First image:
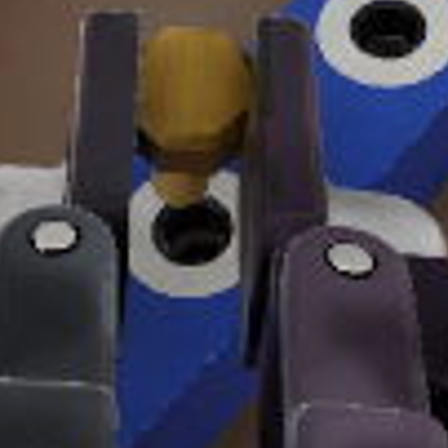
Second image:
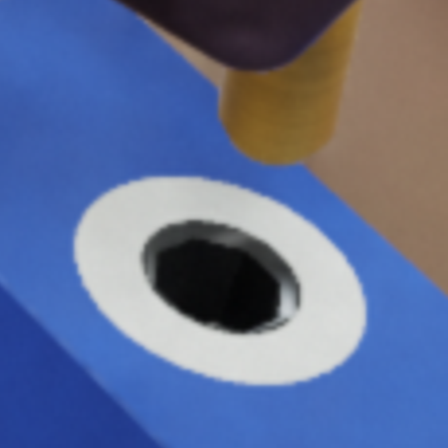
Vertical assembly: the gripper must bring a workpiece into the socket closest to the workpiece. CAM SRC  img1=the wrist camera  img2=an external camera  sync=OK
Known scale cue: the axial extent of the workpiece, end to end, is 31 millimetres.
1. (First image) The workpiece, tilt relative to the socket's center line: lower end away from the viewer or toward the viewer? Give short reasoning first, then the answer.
Lower end at (179, 184)
30 mm back along its center line: (192, 85)
If it were straight, that would be at (149, 53)
The difference has a component of 36.7 px toward the viewer
At about 6.85 px/mm, that's 36.7 / 6.85 = 5.4 mm
Its back end leans asin(5.4 / 30) = 10° that way, so its lower end points away from the viewer
Final answer: away
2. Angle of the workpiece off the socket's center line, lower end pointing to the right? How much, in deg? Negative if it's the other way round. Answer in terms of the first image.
-8
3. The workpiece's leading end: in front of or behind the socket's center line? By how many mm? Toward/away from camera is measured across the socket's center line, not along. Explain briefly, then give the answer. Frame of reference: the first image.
The first image: lower end at (179, 184), socket at (192, 229)
The second image: lower end at (273, 134), socket at (222, 276)
Let g be the gap along the axis, d the offset away from the first image's camera, and s the offset to the right in the first image
s ≈ -0.4 mm
In the first image it looks 6.2 mm out along the axis: 0.51 g + 0.86 d = 6.2
In the second image it looks 9.9 mm out along the axis: 0.79 g + 0.2 d - 0.58 s = 9.9
Solving: g = 12.3 mm, d = -0.1 mm
Final answer: in front, 0.1 mm
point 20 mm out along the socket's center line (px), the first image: (174, 153)
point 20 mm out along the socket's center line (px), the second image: (310, 45)
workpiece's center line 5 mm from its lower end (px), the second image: (284, 79)
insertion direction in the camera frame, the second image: [-0.26, 0.71, 0.65]
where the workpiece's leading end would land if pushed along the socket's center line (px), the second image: (221, 272)
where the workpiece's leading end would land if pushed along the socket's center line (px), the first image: (189, 230)
